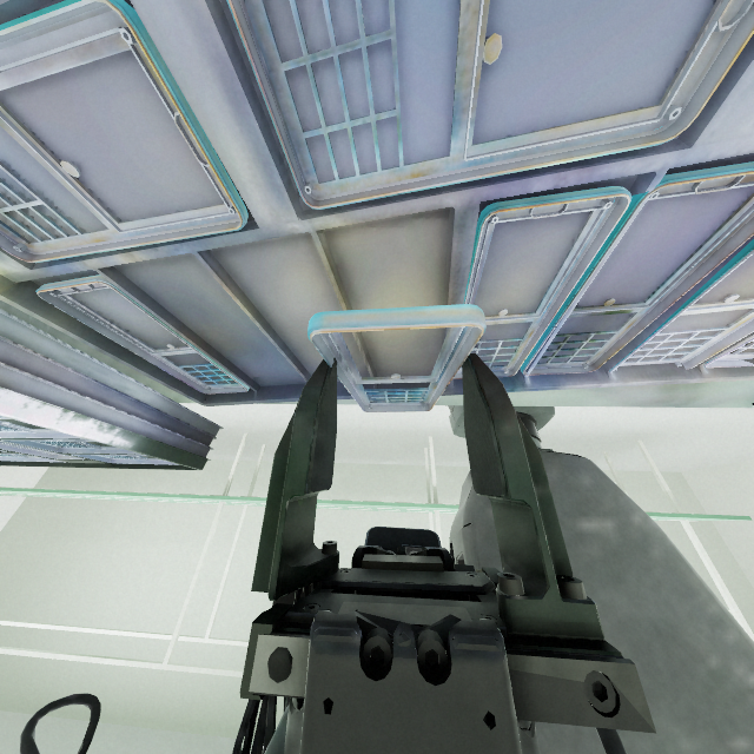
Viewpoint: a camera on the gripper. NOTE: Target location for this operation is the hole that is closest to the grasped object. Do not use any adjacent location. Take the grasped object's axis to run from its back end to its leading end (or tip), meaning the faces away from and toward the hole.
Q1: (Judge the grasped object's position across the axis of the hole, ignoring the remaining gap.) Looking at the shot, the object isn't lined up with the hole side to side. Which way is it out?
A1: Left

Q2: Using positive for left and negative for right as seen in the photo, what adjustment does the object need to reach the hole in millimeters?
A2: -3.2 mm

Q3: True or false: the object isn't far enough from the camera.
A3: True

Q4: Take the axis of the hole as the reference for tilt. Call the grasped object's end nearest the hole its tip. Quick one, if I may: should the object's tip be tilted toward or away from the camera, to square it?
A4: Away

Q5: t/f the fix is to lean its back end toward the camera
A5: true

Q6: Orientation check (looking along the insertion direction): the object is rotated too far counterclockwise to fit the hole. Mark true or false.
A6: False
